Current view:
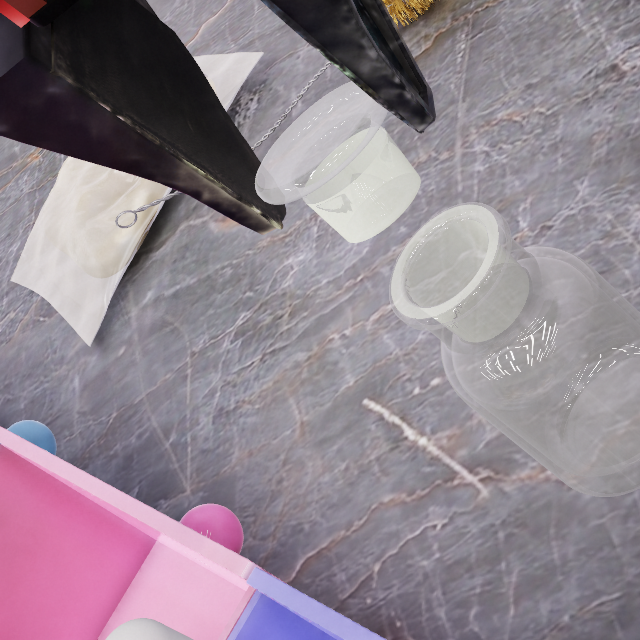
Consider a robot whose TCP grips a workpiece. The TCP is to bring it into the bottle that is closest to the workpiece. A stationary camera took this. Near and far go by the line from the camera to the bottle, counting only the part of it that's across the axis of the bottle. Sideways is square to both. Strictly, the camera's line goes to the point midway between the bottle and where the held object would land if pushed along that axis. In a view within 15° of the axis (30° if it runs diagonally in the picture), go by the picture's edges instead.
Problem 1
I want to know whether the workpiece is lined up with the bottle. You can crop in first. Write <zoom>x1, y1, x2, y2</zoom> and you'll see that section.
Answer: <zoom>270, 80, 550, 360</zoom>
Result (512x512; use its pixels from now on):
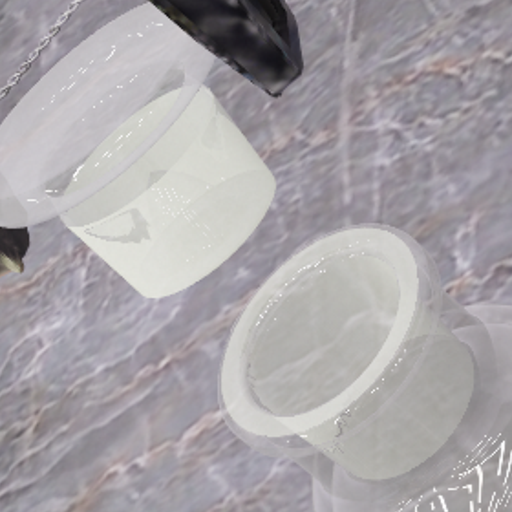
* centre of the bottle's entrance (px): (318, 330)
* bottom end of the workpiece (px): (205, 233)
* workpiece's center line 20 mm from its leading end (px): (104, 121)
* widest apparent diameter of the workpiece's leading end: 180 px
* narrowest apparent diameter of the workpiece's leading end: 66 px
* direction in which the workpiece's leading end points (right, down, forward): [0.64, 0.66, 0.39]
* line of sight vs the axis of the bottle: 53°
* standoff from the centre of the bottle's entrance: 20.8 mm
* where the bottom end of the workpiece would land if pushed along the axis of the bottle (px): (305, 320)
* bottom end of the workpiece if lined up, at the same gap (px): (217, 242)

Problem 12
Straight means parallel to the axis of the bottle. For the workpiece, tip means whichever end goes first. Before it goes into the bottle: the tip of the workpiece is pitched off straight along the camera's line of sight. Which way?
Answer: Toward the lens

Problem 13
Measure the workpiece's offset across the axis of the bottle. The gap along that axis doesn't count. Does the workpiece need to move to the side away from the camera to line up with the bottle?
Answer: No

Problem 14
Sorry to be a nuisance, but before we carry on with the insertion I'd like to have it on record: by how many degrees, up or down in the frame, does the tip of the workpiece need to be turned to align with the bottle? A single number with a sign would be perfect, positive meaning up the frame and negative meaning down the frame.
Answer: +6°

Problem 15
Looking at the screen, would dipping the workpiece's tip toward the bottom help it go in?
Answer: No
